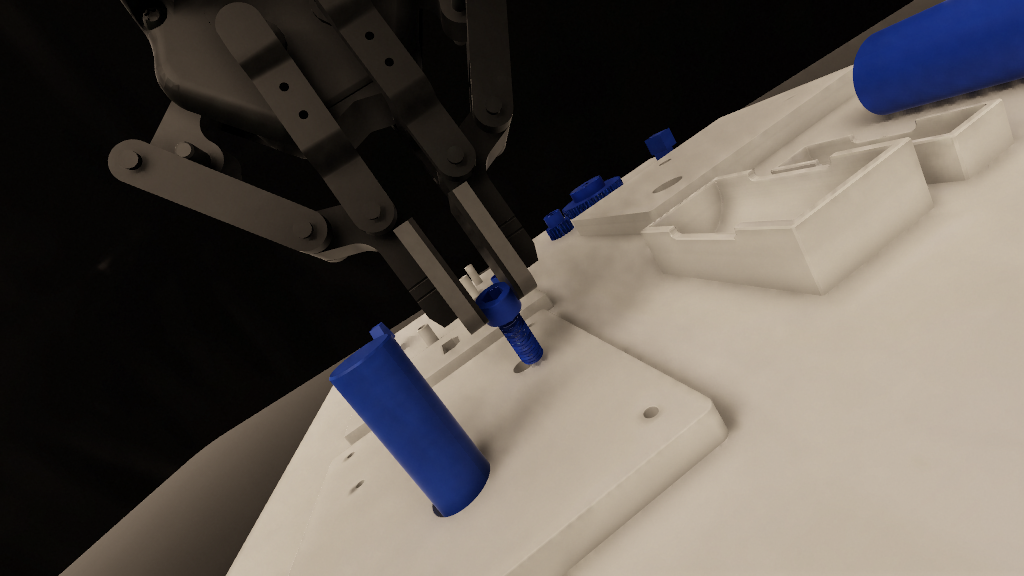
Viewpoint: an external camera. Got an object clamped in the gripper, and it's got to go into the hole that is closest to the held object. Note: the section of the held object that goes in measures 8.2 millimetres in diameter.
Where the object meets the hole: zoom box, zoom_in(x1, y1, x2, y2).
zoom_in(460, 260, 590, 390)
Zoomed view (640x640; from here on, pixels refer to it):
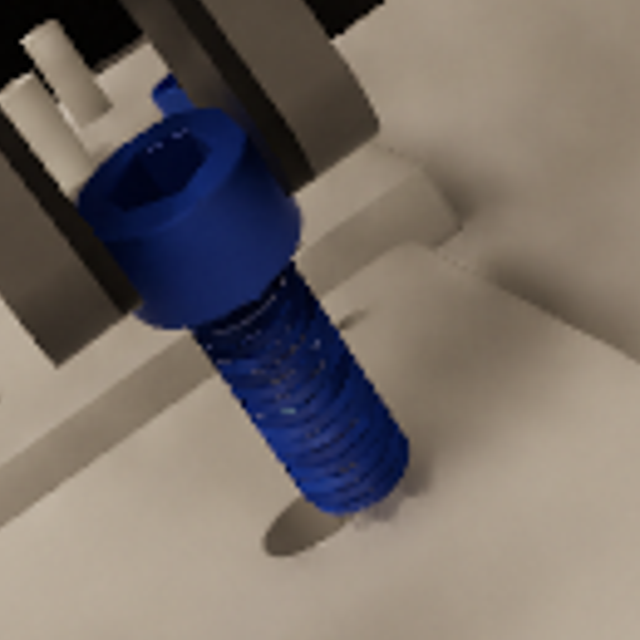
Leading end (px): (357,470)

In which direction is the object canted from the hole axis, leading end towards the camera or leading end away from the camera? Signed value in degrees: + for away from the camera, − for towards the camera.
+15

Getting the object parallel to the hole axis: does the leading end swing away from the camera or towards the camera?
Towards
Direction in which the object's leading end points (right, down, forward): [0.47, 0.75, 0.47]
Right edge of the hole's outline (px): (369,475)
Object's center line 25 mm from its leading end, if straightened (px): (162,181)
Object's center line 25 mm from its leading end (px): (182,208)
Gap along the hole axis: 2 mm
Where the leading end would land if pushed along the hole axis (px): (375,497)
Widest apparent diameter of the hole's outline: 127 px
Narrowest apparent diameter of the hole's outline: 51 px
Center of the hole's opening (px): (317,512)

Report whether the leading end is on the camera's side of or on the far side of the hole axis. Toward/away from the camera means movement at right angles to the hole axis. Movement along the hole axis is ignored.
Camera's side

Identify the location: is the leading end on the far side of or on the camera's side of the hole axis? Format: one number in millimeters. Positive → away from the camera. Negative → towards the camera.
-4
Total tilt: 15 degrees
